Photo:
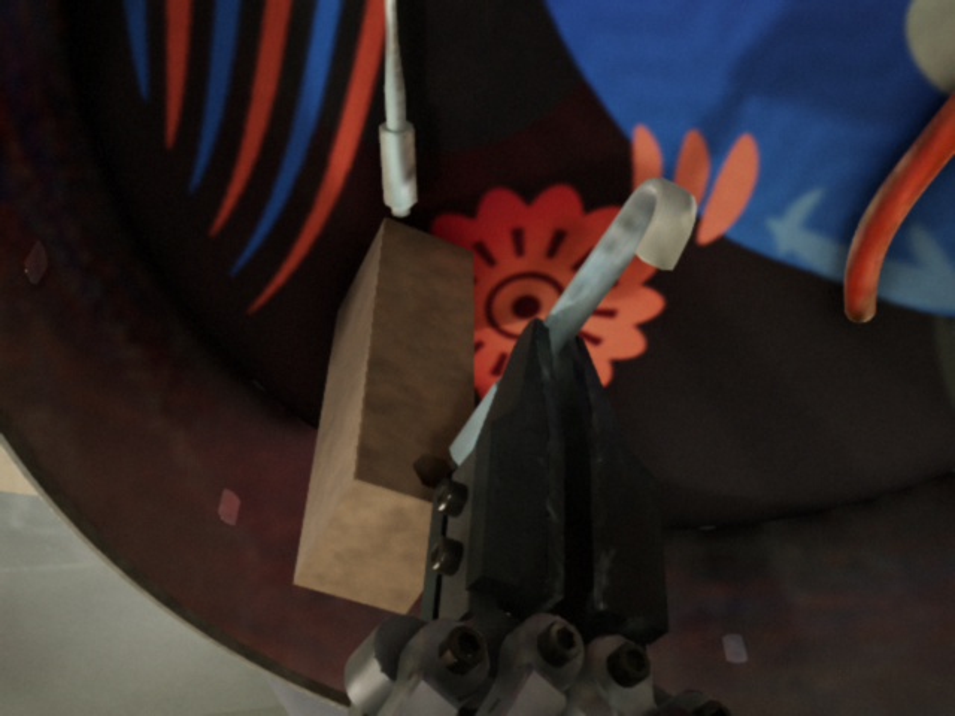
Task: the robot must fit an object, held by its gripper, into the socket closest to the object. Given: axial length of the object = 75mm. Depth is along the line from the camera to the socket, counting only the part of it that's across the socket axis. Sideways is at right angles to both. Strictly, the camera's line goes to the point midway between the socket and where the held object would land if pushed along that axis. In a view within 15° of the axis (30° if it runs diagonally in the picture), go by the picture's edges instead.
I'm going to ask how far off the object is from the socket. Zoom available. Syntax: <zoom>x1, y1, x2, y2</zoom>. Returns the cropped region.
<zoom>380, 430, 530, 580</zoom>
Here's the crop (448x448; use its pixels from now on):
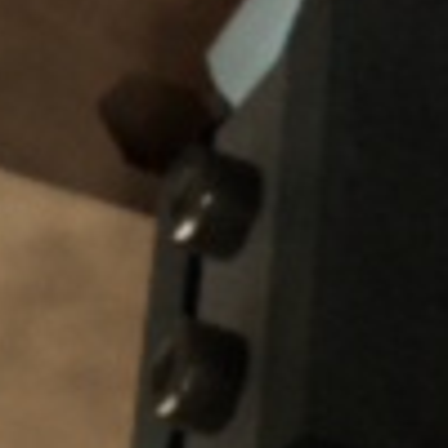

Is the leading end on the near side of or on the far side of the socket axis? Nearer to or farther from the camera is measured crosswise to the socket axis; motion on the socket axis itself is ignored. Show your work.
Leading end at x=236, y=117, socket at x=162, y=127
Gap along the axis ≈ 0.1 mm
Pushed straight in, it lands at x=235, y=118
Its miss has a component of 47.5 px to the far side
Scale that way ≈ 10.09 px/mm
Offset = 47.5 / 10.09 = 4.7 mm
=> Far side

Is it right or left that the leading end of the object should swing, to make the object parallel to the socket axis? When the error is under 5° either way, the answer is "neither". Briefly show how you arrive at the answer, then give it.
Leading end at x=236, y=117
10 mm back along its center line: x=305, y=22
If it were straight, that would be at x=301, y=21
The difference has a component of 3.8 px right
At about 15.46 px/mm, that's 3.8 / 15.46 = 0.2 mm
Its back end leans asin(0.2 / 10) = 1° that way, so its leading end points left
=> neither
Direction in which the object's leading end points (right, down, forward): [-0.46, 0.68, 0.57]
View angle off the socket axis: 48°
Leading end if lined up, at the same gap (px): x=163, y=126
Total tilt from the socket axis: 2°
